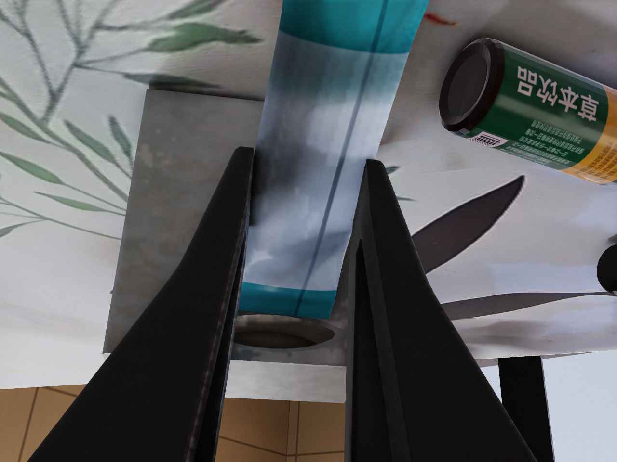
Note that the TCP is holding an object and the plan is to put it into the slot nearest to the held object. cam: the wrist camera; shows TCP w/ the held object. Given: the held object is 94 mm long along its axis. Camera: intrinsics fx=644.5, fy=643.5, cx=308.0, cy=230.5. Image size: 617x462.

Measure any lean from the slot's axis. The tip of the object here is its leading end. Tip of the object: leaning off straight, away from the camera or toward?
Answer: Toward
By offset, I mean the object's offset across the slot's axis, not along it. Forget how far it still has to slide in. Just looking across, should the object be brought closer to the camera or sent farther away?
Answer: closer
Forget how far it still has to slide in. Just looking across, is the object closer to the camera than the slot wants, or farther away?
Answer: farther away
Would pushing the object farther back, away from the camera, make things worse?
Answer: Yes
